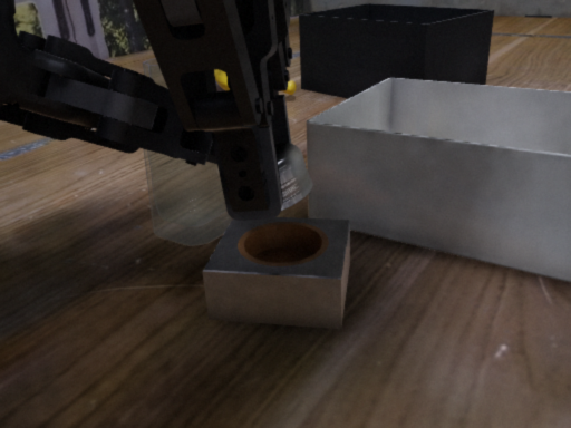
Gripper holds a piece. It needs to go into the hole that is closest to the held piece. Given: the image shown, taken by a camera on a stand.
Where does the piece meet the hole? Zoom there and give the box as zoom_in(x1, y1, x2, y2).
zoom_in(180, 120, 330, 270)
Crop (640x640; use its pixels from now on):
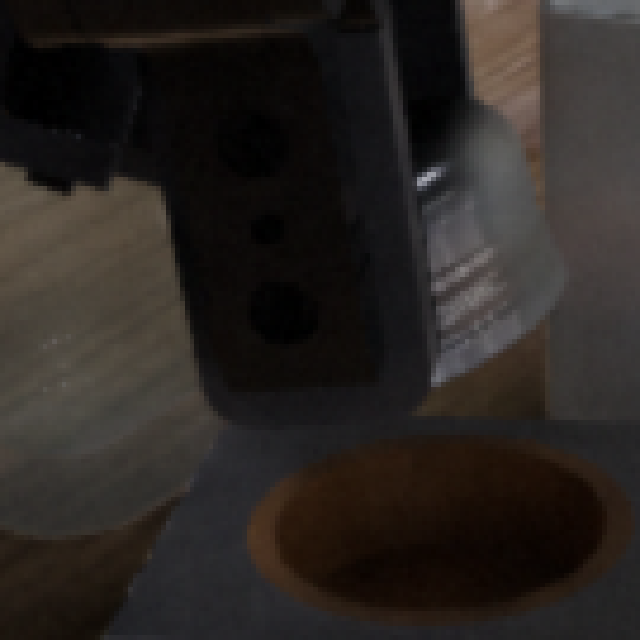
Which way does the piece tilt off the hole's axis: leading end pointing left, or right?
right
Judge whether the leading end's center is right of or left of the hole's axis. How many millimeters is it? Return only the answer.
2 mm left
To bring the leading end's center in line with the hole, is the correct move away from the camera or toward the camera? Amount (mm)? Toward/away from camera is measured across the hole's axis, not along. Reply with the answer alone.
1 mm toward
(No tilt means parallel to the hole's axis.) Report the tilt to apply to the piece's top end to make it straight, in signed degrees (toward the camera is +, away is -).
+3°
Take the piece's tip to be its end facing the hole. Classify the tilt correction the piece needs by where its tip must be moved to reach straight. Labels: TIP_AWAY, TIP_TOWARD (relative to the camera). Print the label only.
TIP_AWAY
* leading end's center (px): [414, 331]
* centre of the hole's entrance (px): [440, 522]
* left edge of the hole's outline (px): [273, 531]
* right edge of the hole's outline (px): [606, 513]
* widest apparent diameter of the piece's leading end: 327 px
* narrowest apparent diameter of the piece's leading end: 112 px
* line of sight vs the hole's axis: 61°
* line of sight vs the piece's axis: 70°
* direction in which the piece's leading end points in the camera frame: [0.37, 0.85, 0.37]
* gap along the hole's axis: 22 mm
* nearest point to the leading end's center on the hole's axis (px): [430, 333]
